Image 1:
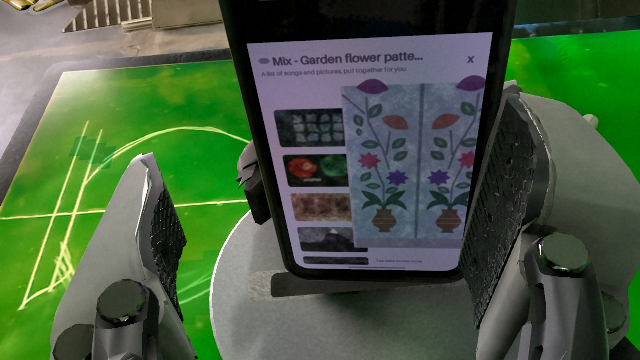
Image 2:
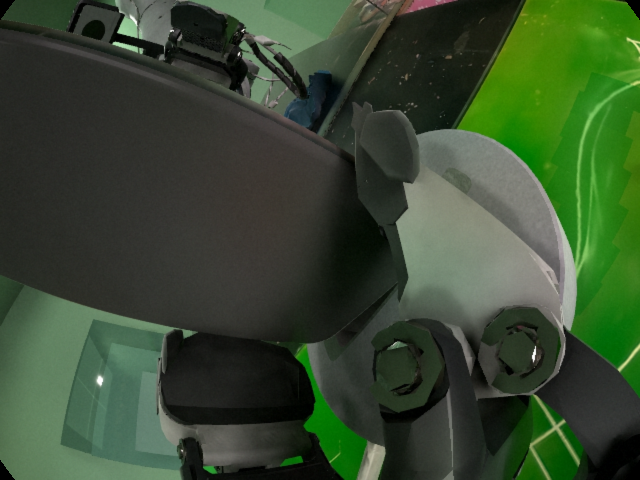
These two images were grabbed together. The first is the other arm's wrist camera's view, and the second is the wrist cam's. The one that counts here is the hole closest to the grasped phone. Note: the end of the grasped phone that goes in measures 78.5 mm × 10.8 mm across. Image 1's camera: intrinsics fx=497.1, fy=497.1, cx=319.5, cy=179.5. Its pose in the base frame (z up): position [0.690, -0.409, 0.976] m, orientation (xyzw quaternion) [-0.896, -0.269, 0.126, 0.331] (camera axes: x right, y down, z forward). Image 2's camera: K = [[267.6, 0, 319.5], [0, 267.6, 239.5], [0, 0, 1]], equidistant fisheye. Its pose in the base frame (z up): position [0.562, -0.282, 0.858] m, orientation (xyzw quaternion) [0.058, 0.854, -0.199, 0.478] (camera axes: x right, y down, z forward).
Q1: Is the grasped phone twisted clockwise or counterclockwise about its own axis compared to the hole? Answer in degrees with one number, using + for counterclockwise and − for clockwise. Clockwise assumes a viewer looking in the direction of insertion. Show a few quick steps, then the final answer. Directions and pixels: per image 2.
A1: Across its leading end, its midline runs from [328, 330] to [435, 232]
Matched to the hole, that would run from [331, 339] to [427, 223]
So it's rolled about 9° clockwise
Answer: -9
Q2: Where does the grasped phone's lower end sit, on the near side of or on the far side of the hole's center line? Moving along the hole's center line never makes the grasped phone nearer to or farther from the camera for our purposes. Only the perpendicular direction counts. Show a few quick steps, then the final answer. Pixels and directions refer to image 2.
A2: Image 2: leading end at [375, 289], hole at [387, 277]
Image 1: leading end at [375, 273], hole at [360, 278]
Let g be the gap along the axis, d the offset away from image 2's camera, and s the offset downward in image 2
s ≈ 5.7 mm
In image 2 it looks 3.4 mm out along the axis: 0.72 g + 0.69 d - 0.03 s = 3.4
In image 1 it looks 2.1 mm out along the axis: 0.5 g - 0.66 d + 0.55 s = 2.1
Solving: g = 2.0 mm, d = 3.1 mm
Answer: far side
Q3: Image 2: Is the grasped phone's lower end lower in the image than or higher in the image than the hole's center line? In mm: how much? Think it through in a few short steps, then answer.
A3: Leading end at [375, 289], hole at [387, 277]
Gap along the axis ≈ 1.9 mm
Pushed straight in, it lands at [379, 290]
Its miss has a component of 14.0 px toward the bottom of the picture
Scale that way ≈ 2.48 px/mm
Offset = 14.0 / 2.48 = 5.6 mm
Answer: lower, 5.6 mm
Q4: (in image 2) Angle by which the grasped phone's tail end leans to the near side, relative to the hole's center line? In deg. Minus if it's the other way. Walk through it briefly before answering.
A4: If it were straight, the grasped phone would be seen about 48° from end-on
It's seen about 42° from end-on
Its tail end leans 48 - 42 = 6° to the near side, so its leading end points to the far side
Answer: 6
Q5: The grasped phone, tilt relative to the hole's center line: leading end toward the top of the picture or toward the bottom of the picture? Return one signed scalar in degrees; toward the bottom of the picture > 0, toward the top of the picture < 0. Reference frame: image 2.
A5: -1
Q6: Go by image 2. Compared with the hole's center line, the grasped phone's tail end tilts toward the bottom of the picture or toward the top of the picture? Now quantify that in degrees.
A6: down, 1 deg
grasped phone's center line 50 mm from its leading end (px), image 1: [372, 193]
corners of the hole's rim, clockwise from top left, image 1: [270, 273], [447, 258], [454, 282], [270, 297]
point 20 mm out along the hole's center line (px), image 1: [361, 252]
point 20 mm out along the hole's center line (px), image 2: [349, 266]
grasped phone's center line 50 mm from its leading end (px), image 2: [262, 262]
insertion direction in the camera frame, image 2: [0.84, 0.28, 0.46]
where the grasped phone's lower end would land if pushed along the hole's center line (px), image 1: [375, 276]
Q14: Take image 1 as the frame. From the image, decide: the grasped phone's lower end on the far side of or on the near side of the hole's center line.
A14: far side
